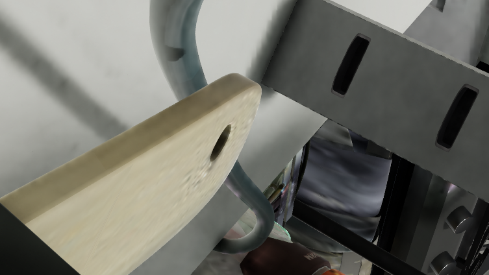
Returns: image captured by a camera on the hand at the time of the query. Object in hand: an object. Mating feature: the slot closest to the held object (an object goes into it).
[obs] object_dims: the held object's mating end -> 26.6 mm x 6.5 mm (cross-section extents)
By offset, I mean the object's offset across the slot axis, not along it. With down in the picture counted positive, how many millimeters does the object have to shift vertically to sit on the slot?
2.7 mm
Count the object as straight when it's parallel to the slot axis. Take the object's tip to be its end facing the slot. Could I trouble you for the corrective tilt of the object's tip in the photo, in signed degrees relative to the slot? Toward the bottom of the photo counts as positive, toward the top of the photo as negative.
+12.4°
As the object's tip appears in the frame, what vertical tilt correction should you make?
Tip tilted down
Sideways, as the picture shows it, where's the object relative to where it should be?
Too far right
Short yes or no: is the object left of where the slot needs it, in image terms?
No
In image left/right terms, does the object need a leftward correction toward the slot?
Yes
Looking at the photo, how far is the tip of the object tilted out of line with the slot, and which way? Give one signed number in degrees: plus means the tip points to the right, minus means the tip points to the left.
-3.5°
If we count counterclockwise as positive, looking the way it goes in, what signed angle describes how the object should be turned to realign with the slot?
1.7°
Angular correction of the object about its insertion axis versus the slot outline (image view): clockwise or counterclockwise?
counterclockwise
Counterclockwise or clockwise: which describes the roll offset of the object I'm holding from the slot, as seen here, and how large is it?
Clockwise, 1.7°.
